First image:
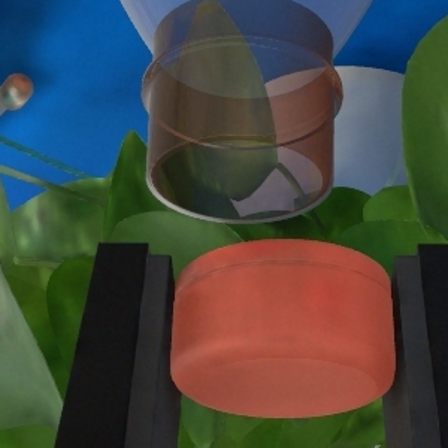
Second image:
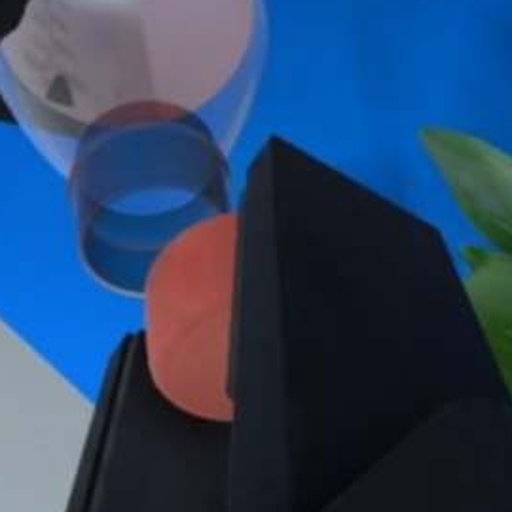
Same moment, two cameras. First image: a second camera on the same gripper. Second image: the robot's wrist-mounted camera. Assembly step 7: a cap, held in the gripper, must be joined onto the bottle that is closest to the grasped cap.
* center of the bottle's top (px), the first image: (239, 182)
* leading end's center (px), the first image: (282, 284)
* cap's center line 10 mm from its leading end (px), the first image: (283, 353)
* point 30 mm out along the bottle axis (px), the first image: (232, 401)
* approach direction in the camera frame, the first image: [0.02, -0.87, 0.50]
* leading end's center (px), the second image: (241, 283)
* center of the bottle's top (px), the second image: (157, 243)
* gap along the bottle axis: 10.4 mm
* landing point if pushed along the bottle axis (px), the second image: (230, 236)
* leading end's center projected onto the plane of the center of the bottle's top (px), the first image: (283, 217)
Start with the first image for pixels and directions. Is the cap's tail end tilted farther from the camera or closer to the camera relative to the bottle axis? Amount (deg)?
closer, 1°
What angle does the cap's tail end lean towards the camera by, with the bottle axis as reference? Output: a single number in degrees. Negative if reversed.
1
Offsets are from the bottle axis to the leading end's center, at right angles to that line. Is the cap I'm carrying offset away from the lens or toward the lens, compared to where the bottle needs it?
It's offset away from the lens.
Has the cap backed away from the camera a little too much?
Yes
